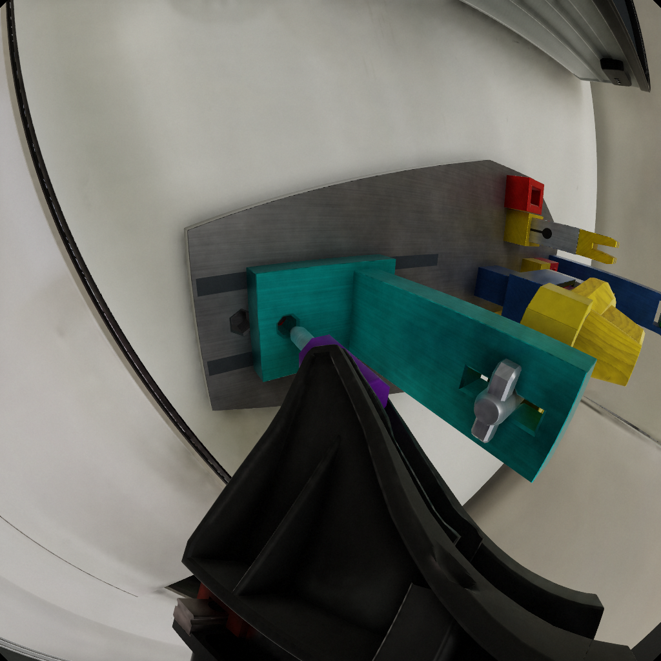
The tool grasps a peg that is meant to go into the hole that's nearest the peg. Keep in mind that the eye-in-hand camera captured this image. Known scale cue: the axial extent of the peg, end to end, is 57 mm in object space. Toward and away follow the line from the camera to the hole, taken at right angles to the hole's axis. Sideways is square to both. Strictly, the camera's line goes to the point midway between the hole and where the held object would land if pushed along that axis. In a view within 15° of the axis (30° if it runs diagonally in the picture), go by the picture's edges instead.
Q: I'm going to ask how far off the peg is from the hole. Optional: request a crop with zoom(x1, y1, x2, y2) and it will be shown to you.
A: zoom(230, 280, 330, 380)
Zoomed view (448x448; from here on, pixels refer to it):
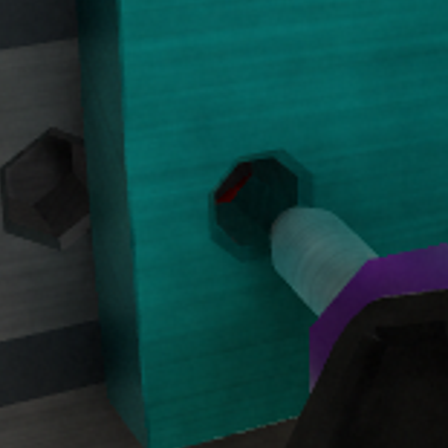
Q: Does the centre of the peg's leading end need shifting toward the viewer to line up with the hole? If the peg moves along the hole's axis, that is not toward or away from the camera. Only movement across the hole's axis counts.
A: yes
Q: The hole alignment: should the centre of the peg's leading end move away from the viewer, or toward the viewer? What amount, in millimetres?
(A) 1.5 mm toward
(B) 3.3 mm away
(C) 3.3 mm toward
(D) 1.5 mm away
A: C
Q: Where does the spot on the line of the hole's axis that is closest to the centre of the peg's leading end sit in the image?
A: (271, 213)
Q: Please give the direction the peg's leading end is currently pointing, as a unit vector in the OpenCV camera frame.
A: [-0.49, -0.41, 0.77]
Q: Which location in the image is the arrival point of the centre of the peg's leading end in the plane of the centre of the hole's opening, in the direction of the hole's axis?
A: (283, 221)
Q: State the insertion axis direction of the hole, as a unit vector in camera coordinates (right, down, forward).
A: [-0.52, -0.36, 0.77]
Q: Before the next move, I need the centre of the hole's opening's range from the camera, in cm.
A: 14.3 cm
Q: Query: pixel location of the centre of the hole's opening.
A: (262, 205)
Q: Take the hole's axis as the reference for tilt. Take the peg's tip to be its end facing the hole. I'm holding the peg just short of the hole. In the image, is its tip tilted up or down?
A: Up
